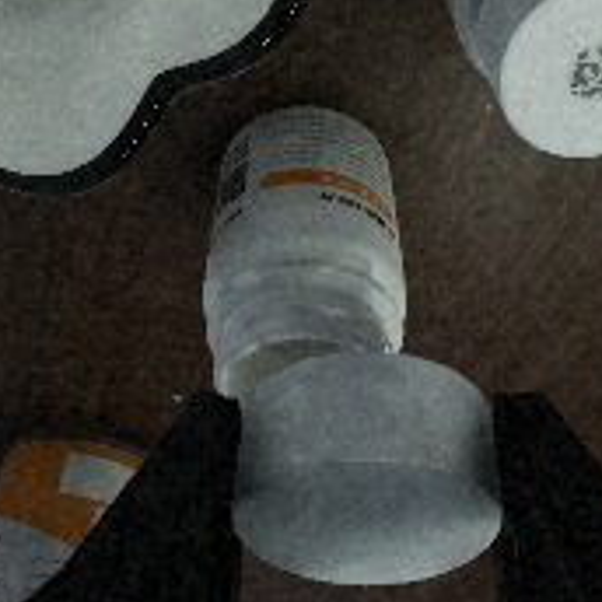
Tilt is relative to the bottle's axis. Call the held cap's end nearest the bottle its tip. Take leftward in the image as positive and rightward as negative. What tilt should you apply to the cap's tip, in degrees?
3°
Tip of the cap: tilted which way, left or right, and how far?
3° to the right
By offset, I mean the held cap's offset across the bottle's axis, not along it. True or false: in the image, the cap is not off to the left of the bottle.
True
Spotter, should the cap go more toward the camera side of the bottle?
No
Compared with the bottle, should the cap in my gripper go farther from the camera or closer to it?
It should go farther from the camera.
